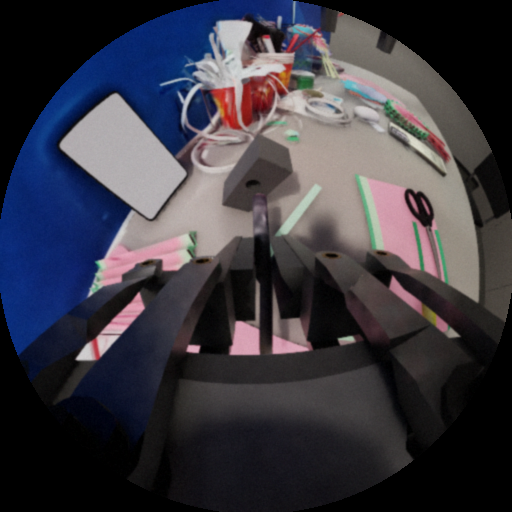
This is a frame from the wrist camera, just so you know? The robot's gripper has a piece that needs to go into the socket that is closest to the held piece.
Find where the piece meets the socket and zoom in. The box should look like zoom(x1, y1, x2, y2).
zoom(200, 160, 300, 260)
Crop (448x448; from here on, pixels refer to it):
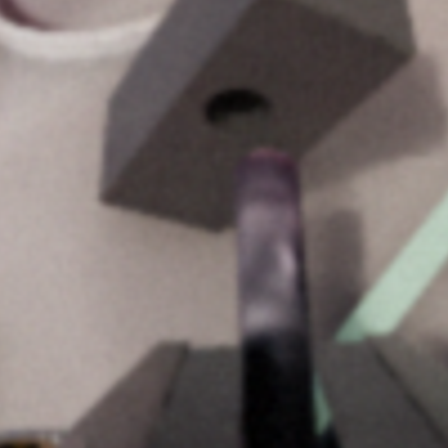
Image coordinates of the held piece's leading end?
[266, 162]
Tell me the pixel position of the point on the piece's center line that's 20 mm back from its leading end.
[270, 262]
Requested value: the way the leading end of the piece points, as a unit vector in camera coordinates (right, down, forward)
[-0.03, -0.95, 0.31]
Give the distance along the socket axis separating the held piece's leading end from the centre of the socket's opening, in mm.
14.0
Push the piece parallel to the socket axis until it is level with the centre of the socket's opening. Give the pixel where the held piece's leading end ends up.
[264, 101]
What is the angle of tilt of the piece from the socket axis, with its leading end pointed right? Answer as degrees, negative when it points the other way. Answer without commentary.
-1
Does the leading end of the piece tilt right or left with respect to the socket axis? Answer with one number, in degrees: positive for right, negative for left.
-1
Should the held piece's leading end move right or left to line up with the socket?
Left
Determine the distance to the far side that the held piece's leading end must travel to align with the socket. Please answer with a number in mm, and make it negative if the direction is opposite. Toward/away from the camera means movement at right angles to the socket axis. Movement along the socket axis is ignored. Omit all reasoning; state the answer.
+2.7
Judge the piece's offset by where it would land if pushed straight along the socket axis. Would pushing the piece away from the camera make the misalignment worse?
No
